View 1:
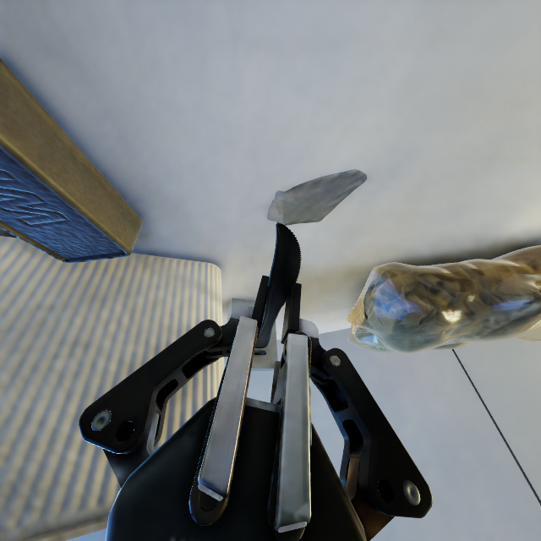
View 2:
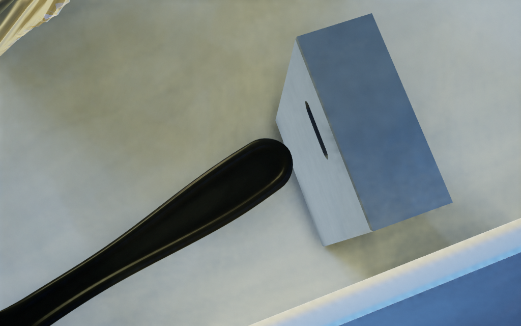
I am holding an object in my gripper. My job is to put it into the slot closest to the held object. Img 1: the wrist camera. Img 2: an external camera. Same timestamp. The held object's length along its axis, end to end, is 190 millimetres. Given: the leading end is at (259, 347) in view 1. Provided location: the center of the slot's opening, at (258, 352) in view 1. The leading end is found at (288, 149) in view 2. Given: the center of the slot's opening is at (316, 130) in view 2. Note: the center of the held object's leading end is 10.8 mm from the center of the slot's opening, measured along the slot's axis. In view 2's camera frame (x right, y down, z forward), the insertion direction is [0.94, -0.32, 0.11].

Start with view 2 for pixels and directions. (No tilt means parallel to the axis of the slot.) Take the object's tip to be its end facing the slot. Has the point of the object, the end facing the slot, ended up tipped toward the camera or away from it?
Toward the camera
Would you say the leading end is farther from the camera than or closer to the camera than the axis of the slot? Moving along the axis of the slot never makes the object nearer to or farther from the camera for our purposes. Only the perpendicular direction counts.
farther
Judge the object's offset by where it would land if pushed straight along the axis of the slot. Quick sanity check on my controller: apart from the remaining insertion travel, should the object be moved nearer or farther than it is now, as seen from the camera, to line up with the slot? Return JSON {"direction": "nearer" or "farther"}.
{"direction": "nearer"}
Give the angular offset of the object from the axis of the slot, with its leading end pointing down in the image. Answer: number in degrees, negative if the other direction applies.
-15
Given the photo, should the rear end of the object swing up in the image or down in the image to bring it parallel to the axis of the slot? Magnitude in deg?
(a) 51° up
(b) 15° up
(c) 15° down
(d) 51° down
b
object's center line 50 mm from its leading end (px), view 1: (263, 332)
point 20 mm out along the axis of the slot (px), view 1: (263, 349)
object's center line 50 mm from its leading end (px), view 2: (167, 229)
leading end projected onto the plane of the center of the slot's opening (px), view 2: (317, 139)
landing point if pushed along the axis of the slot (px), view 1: (256, 349)
